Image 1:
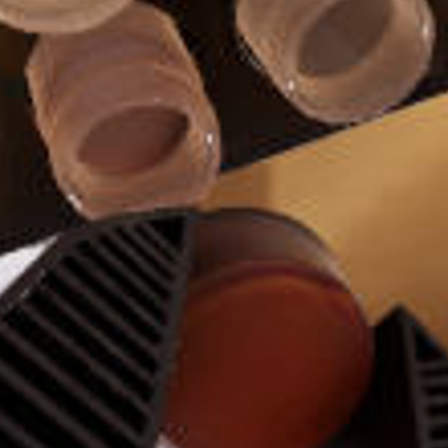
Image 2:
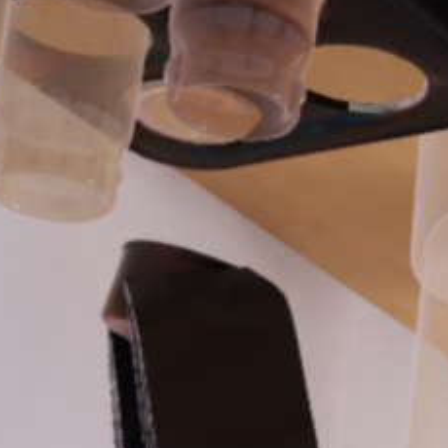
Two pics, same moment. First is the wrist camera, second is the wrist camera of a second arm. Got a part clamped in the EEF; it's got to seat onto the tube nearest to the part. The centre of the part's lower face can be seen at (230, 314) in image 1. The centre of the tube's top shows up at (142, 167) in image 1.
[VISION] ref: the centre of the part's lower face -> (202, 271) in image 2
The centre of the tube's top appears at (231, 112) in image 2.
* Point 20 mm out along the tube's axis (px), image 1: (170, 244)
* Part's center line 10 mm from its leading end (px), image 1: (245, 352)
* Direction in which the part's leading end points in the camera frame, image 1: [-0.16, -0.45, 0.88]
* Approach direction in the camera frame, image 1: [-0.23, -0.64, 0.73]
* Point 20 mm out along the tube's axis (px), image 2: (219, 206)
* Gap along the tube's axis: 35.7 mm
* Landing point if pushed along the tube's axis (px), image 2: (225, 102)
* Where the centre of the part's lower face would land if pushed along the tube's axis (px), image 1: (170, 166)
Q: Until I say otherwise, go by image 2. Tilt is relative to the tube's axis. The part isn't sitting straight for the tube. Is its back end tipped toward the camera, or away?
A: Away
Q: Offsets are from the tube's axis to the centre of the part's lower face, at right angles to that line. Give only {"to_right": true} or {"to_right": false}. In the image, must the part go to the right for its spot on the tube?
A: {"to_right": true}
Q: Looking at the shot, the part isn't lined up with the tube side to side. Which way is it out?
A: Left
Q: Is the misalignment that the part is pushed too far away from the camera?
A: No
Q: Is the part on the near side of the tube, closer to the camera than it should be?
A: Yes
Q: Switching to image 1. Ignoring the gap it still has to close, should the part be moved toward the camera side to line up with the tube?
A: Yes
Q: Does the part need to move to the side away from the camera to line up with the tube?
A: No
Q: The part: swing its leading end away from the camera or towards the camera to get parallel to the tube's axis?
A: Towards
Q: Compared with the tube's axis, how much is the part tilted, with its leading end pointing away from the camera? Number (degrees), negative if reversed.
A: 15
